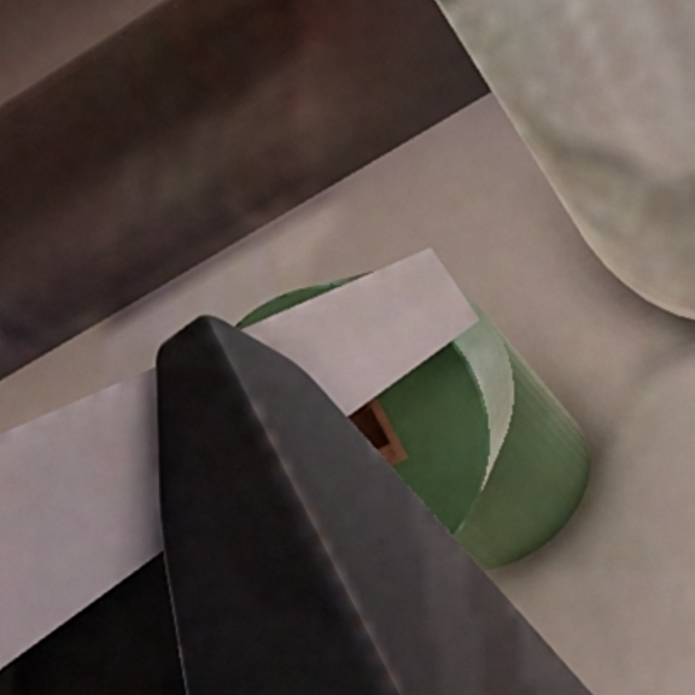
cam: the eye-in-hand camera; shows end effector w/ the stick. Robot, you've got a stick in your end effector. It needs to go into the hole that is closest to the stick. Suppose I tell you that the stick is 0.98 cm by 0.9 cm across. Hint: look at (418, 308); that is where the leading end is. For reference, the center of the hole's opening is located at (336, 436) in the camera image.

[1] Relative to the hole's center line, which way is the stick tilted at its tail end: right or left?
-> Left
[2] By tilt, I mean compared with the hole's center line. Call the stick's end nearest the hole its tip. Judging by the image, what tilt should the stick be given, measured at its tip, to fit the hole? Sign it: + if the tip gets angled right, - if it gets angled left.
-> -8°
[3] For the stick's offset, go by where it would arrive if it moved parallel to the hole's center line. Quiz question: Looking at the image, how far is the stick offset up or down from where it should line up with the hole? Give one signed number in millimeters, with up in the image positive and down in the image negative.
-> +15.3 mm
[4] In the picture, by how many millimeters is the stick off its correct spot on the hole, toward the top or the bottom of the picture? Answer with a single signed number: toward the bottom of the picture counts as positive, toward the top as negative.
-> -15.3 mm
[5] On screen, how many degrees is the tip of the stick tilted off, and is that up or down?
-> 5°, up
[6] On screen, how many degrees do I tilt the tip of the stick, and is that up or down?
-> 5°, down
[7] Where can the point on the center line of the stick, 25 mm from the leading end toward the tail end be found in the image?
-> (340, 354)
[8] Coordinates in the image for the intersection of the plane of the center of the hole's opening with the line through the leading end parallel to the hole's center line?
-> (429, 303)
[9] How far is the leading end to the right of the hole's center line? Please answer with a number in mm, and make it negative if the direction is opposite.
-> +10.5
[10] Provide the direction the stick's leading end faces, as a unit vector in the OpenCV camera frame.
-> [0.33, -0.11, 0.94]
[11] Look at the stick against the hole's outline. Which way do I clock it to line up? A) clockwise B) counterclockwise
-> A
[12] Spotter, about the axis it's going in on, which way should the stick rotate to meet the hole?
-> Clockwise
